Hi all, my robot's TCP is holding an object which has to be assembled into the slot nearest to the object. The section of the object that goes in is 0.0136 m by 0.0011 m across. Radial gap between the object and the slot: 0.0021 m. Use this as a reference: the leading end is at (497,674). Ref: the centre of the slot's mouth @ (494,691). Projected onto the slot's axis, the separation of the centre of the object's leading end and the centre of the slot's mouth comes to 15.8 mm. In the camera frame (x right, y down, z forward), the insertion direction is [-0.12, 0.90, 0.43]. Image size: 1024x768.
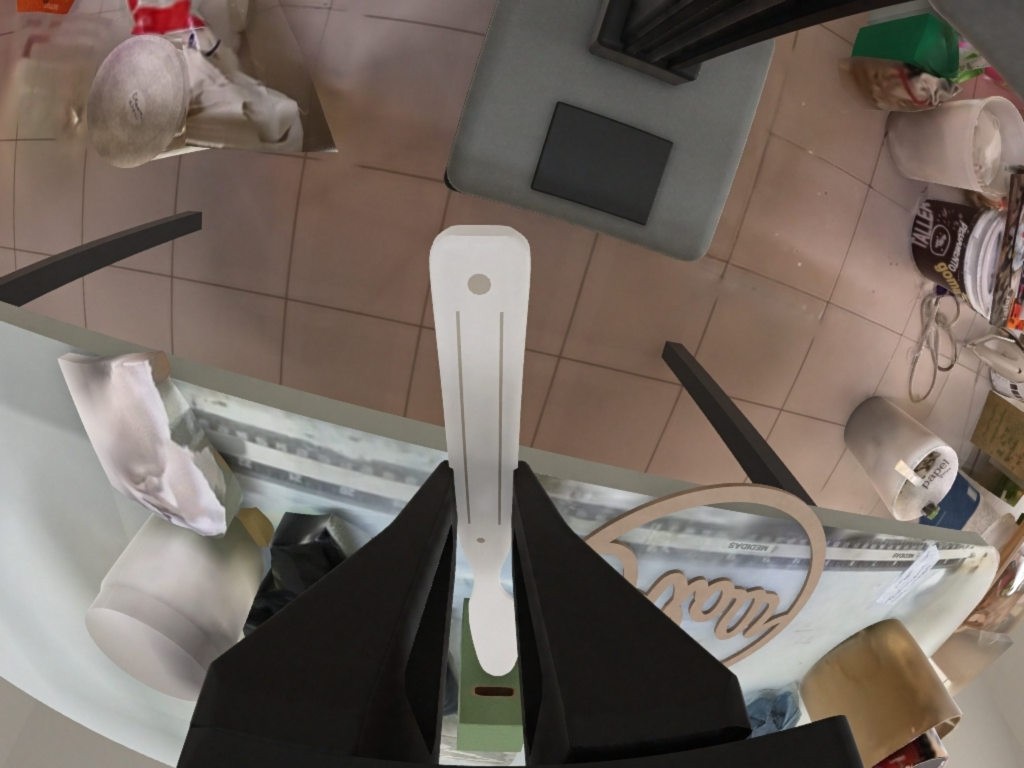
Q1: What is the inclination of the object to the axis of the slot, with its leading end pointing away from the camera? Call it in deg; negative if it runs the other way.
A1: 14
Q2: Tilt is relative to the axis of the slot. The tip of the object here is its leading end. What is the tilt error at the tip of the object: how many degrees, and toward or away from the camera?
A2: 14° away from the camera
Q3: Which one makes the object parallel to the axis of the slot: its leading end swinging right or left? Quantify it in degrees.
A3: left, 4°
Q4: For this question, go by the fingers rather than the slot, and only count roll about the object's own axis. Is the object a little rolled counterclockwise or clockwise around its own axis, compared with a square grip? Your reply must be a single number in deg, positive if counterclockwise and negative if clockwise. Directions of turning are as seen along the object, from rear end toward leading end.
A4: -1
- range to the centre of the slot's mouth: 24.7 cm
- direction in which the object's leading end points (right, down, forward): [-0.02, 0.78, 0.62]
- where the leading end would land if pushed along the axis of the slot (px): (494,691)
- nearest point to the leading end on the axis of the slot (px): (497,674)
